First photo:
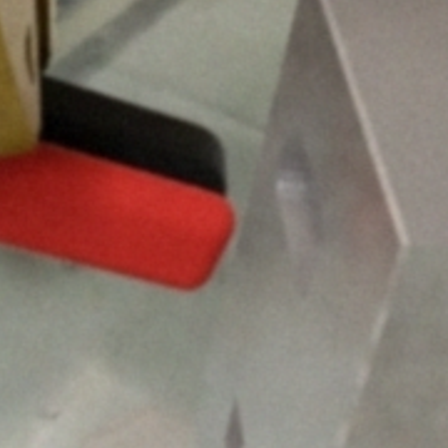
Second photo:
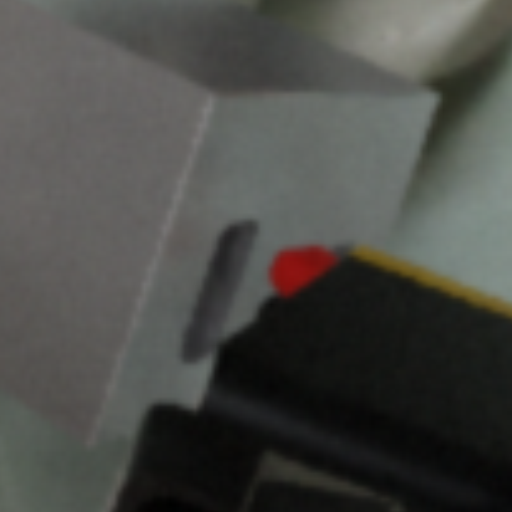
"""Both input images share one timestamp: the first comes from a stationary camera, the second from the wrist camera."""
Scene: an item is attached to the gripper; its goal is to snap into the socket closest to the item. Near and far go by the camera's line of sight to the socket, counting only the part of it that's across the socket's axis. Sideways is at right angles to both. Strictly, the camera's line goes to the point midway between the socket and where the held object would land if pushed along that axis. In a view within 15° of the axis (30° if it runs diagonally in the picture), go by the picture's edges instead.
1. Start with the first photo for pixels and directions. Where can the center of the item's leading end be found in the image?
(221, 212)

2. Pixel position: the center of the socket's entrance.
(298, 204)

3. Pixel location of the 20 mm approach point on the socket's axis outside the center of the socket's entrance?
(92, 196)

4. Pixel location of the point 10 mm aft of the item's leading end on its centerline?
(120, 182)

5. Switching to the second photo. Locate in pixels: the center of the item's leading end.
(272, 302)

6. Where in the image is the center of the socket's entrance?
(218, 292)

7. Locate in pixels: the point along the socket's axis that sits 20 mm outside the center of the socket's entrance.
(341, 363)

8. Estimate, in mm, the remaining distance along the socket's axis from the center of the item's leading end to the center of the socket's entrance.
8.3 mm

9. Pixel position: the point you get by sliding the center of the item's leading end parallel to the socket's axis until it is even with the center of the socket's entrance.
(222, 274)

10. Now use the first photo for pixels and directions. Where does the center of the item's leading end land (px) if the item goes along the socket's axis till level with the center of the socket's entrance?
(304, 215)

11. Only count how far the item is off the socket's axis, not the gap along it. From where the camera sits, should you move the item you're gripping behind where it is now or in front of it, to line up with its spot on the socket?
Behind

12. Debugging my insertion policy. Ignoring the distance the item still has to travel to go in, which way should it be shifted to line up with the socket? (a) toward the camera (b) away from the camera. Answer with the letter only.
b

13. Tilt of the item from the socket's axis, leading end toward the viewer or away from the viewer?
away

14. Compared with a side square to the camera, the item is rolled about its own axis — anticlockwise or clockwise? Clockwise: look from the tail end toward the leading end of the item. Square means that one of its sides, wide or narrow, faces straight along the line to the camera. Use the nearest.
clockwise

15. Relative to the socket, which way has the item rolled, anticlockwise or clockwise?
anticlockwise

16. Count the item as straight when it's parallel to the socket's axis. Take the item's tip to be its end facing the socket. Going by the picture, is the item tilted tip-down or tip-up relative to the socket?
tip-down

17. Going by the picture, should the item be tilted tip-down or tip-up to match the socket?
tip-up

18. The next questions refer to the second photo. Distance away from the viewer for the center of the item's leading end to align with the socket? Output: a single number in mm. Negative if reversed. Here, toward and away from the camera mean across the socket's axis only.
1.7

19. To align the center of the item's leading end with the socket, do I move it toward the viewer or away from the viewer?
away
